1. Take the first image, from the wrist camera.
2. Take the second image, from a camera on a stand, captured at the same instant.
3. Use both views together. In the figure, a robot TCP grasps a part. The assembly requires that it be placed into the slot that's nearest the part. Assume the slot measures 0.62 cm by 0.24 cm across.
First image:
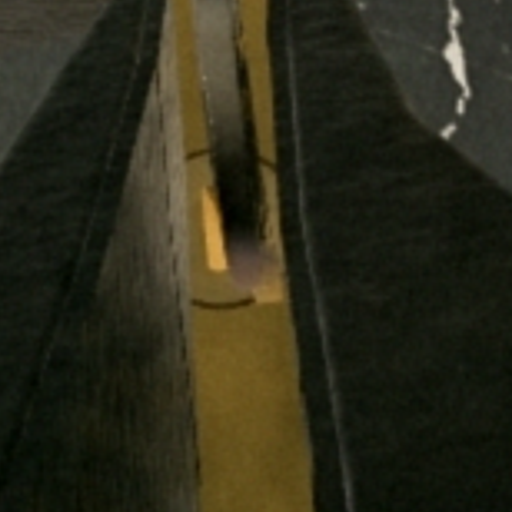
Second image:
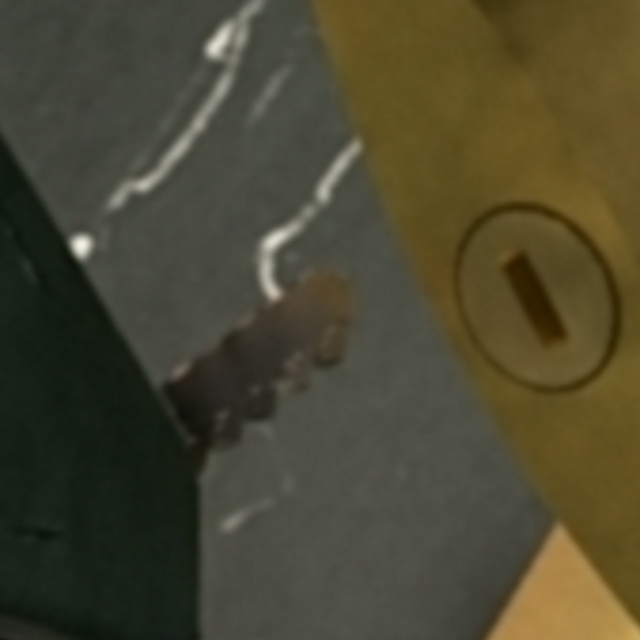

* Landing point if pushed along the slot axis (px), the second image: (446, 226)
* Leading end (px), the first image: (267, 281)
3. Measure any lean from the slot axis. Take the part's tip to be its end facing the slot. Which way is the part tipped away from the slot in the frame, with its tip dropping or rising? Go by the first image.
dropping
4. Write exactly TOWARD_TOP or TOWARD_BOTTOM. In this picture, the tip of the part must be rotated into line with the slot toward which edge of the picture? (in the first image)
TOWARD_TOP
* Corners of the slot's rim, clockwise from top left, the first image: (200, 186), (232, 182), (242, 267), (209, 271)
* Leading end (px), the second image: (342, 289)
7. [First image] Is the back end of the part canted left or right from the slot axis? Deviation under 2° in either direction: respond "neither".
neither
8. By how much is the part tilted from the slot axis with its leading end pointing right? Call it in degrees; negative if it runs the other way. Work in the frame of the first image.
0
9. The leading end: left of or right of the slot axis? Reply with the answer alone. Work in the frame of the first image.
Right
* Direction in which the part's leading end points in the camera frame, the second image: [0.57, -0.54, 0.62]
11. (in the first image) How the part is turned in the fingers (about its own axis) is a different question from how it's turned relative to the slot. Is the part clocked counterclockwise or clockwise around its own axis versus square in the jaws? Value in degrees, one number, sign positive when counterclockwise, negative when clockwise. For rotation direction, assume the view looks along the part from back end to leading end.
+5
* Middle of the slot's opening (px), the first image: (221, 227)
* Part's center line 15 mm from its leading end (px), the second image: (196, 405)
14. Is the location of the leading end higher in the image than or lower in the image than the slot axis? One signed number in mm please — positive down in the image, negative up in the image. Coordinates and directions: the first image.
+5.8
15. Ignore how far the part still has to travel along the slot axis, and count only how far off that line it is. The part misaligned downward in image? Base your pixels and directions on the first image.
Yes
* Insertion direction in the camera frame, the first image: [0.02, 0.30, 0.95]
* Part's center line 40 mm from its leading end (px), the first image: (221, 75)
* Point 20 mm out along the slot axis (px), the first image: (197, 166)
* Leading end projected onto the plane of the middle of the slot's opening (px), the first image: (276, 307)
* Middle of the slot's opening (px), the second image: (534, 299)
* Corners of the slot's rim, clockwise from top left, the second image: (496, 260), (523, 246), (573, 339), (546, 353)
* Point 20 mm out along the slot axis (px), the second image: (339, 423)
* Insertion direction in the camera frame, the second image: [0.61, -0.46, 0.64]
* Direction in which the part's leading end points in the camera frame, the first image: [0.02, 0.39, 0.92]
